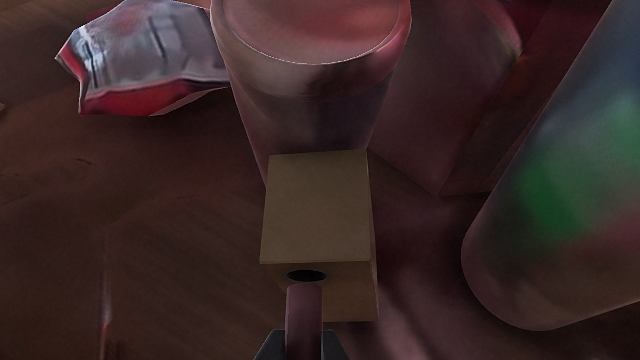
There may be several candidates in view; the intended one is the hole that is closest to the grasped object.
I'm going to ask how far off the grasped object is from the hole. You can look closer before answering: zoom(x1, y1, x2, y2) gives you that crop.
zoom(260, 220, 400, 360)
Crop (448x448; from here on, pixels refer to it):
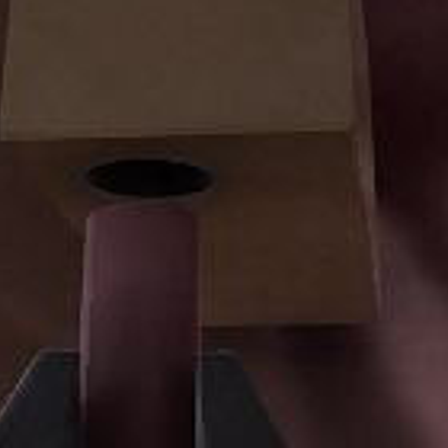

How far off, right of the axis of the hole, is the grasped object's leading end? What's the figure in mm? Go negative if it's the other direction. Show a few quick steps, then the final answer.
Leading end at x=143, y=222, hole at x=149, y=179
Gap along the axis ≈ 4.3 mm
Pushed straight in, it lands at x=145, y=173
Its miss has a component of 4.2 px left
Scale that way ≈ 11.19 px/mm
Offset = 4.2 / 11.19 = 0.4 mm
Answer: -0.4

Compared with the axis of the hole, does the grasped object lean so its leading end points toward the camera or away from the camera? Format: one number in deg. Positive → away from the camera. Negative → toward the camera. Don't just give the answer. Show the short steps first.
If it were straight, the grasped object would be seen about 75° from end-on
It's seen about 69° from end-on
Its tail end leans 75 - 69 = 6° toward the camera, so its leading end points away from the camera
Answer: 6

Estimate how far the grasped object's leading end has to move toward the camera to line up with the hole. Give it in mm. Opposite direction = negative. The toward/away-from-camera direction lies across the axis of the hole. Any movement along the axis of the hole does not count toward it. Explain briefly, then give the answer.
Leading end at x=143, y=222, hole at x=149, y=179
Gap along the axis ≈ 4.3 mm
Pushed straight in, it lands at x=145, y=173
Its miss has a component of 5.3 px toward the camera
Scale that way ≈ 3.34 px/mm
Offset = 5.3 / 3.34 = 1.6 mm
Answer: -1.6
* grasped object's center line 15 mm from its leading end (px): x=138, y=400
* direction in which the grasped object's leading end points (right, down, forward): [0.01, -0.81, 0.58]
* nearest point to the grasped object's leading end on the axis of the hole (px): x=147, y=227
